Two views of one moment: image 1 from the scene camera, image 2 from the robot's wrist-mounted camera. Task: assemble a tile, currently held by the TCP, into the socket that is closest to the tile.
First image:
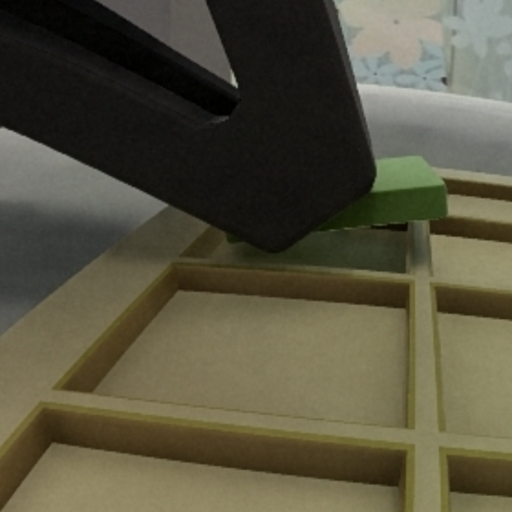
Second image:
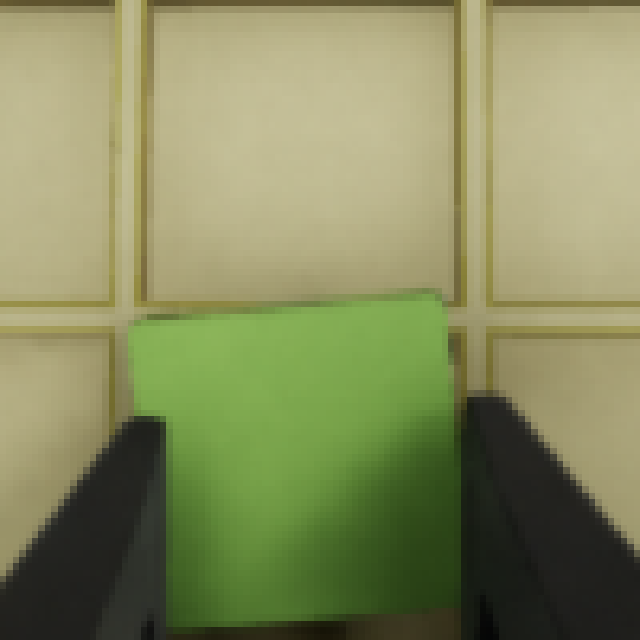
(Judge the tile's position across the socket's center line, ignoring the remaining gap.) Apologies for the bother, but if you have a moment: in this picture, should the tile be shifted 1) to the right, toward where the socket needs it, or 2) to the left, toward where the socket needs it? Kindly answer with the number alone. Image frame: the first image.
2
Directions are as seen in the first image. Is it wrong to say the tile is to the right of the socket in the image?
No
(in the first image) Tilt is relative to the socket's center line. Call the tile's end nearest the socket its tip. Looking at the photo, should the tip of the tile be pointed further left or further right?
It should be pointed further left.
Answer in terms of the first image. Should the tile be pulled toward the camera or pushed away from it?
pushed
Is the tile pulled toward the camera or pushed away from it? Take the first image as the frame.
pulled
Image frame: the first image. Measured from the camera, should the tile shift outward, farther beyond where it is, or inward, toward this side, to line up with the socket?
Outward
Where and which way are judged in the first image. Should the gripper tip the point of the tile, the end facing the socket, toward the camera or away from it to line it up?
Away from it
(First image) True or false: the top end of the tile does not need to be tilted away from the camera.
True
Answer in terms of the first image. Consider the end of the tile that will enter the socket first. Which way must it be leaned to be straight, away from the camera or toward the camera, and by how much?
Away from the camera, 3°
